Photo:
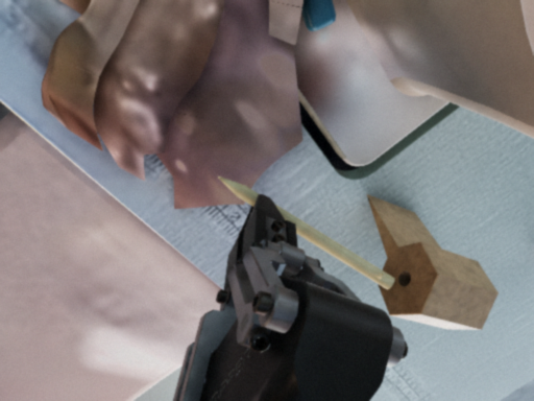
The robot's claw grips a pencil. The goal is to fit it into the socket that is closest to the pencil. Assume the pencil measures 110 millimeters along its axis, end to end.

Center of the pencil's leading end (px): [390, 283]
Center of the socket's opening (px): [404, 278]
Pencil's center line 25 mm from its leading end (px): [351, 259]
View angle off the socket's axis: 46°
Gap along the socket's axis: 8.1 mm
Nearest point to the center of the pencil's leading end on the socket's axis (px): [393, 275]
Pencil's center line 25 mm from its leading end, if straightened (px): [353, 273]
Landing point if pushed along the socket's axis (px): [401, 286]

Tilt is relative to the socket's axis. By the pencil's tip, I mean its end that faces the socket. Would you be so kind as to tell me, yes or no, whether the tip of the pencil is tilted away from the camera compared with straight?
No

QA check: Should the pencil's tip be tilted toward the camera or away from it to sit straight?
The tip should be tilted 21° away from the camera.

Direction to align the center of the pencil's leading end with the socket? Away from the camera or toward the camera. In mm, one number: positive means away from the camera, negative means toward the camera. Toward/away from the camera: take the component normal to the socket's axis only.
-0.6

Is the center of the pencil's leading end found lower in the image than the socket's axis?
Yes

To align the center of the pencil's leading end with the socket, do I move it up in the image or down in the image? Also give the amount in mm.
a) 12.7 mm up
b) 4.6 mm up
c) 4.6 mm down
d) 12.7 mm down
b
